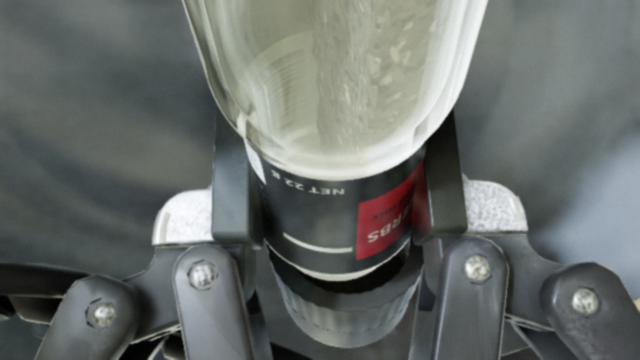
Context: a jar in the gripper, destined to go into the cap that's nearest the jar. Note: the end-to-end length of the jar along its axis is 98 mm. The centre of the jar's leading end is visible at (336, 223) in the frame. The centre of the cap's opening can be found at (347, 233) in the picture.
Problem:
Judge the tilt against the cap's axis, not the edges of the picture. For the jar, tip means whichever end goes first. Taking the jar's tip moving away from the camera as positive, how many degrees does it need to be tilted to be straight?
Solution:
-4.2°

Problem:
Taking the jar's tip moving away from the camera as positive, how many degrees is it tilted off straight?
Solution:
4.2°

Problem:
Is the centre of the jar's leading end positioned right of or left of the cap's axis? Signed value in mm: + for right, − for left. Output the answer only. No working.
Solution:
-3

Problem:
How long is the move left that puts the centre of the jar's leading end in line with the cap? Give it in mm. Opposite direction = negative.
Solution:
-3

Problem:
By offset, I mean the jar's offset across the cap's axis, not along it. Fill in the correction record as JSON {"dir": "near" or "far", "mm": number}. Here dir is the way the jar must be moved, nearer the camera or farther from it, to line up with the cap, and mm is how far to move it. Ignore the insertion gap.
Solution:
{"dir": "near", "mm": 2}

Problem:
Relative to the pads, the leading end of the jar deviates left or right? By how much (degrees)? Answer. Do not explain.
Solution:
0.2 degrees left

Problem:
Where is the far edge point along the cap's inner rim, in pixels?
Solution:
(348, 176)

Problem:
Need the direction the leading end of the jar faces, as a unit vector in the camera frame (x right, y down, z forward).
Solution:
[0.03, 0.54, 0.84]

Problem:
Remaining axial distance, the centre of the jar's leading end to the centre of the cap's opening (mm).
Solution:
1 mm

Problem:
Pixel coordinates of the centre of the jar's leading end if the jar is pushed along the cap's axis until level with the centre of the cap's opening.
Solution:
(336, 226)

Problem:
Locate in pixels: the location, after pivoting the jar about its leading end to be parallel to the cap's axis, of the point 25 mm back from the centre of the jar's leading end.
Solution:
(336, 166)

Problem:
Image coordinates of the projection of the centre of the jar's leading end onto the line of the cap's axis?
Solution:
(347, 230)
